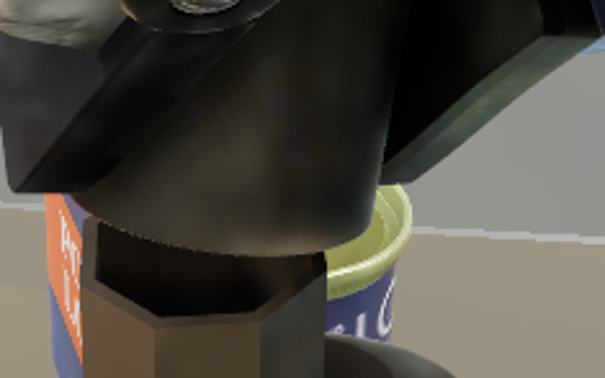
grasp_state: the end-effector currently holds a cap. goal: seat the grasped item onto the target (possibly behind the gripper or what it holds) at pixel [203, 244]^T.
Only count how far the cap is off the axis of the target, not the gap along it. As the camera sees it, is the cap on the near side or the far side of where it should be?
the far side

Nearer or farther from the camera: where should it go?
nearer

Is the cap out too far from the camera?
Yes

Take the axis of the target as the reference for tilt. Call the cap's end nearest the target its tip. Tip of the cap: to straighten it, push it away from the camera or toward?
Away

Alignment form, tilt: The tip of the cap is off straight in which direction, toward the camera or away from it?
The tip is off straight by 17° toward the camera.

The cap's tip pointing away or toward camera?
toward

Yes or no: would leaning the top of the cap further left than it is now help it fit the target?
yes

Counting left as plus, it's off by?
-2 mm
